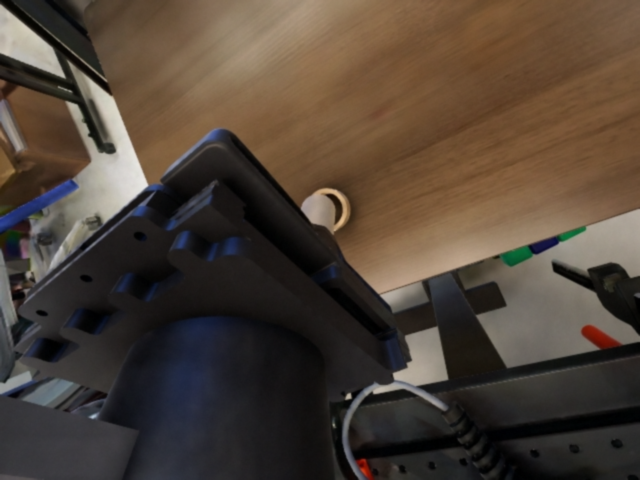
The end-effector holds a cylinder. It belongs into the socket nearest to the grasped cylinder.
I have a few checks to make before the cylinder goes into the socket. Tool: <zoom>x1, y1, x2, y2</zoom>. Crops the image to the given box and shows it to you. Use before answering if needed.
<zoom>280, 170, 380, 270</zoom>
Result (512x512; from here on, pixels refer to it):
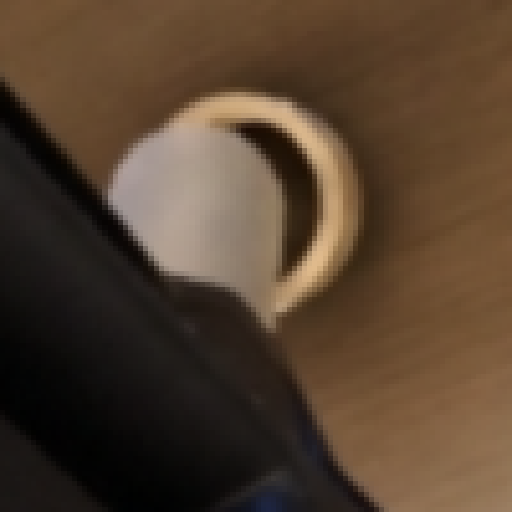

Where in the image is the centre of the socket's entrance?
(234, 206)

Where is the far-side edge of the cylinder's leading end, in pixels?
(111, 212)

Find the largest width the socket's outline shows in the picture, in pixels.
180

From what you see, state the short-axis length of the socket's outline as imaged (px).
168

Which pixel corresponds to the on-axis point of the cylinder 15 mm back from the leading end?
(189, 241)

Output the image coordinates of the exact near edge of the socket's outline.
(322, 207)

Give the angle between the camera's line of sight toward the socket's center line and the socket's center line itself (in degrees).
18

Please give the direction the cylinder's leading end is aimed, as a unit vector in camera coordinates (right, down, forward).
[0.07, -0.47, 0.88]

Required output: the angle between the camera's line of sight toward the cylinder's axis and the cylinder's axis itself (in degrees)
22

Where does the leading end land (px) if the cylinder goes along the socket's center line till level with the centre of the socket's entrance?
(235, 206)

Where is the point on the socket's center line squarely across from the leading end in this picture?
(196, 205)

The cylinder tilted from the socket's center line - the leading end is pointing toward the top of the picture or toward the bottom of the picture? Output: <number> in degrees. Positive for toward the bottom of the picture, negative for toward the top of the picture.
-22

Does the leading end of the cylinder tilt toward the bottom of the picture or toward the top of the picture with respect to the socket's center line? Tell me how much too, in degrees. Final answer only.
22° up

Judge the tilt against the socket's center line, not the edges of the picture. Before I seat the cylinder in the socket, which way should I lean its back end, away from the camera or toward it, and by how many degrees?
Away from the camera, by 15 degrees.

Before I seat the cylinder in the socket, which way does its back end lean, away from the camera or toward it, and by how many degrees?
Toward the camera, by 15 degrees.
